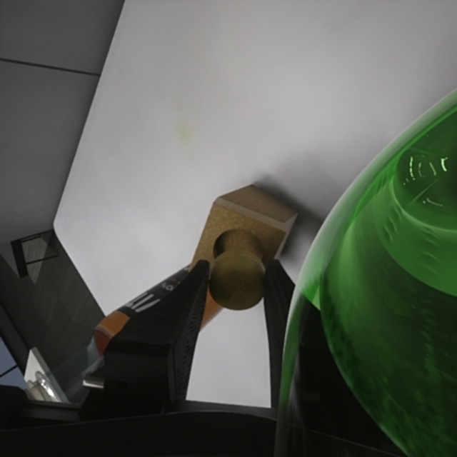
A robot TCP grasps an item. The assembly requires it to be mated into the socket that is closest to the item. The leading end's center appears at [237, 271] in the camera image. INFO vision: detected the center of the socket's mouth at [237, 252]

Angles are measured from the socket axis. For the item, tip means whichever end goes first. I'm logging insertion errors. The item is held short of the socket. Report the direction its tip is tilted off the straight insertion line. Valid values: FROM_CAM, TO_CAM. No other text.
TO_CAM
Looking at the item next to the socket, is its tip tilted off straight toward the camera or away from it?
Its tip is tilted off toward the camera.
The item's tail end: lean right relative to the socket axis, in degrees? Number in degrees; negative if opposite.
4
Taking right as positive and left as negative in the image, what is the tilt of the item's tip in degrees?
-4°
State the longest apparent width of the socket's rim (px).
50 px
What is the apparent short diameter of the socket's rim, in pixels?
46 px
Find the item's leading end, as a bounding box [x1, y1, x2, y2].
[211, 249, 264, 292]
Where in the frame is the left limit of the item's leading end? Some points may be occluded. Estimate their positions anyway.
[211, 267]
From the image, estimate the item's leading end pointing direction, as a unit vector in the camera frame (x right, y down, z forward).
[0.07, -0.47, 0.88]
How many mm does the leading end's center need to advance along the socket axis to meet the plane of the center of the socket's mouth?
27.8 mm
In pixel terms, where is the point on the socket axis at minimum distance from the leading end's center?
[233, 271]
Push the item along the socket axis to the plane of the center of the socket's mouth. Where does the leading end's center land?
[240, 252]
